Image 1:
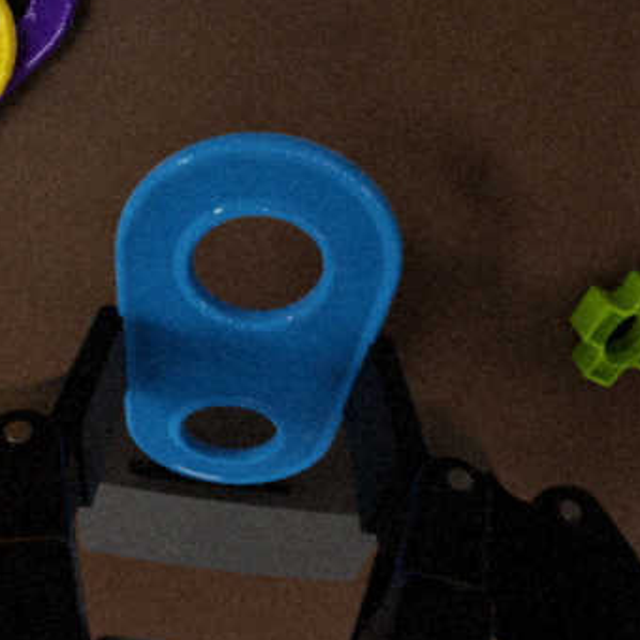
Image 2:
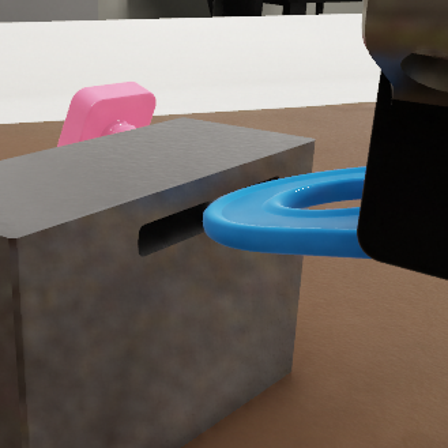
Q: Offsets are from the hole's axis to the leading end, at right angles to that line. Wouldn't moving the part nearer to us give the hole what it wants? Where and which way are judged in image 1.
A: No
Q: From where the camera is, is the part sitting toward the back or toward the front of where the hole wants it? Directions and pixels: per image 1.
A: front
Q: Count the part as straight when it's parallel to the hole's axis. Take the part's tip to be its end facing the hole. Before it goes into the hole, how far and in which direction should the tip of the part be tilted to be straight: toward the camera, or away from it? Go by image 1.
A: 11° toward the camera
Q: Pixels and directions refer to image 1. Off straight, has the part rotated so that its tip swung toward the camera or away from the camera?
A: Away from the camera
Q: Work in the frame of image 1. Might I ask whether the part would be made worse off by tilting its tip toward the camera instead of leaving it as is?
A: No
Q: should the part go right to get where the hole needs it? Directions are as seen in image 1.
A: no
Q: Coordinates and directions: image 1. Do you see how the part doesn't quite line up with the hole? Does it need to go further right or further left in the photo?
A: It needs to go further left.
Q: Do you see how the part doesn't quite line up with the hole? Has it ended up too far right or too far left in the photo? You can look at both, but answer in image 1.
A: It's ended up too far right.
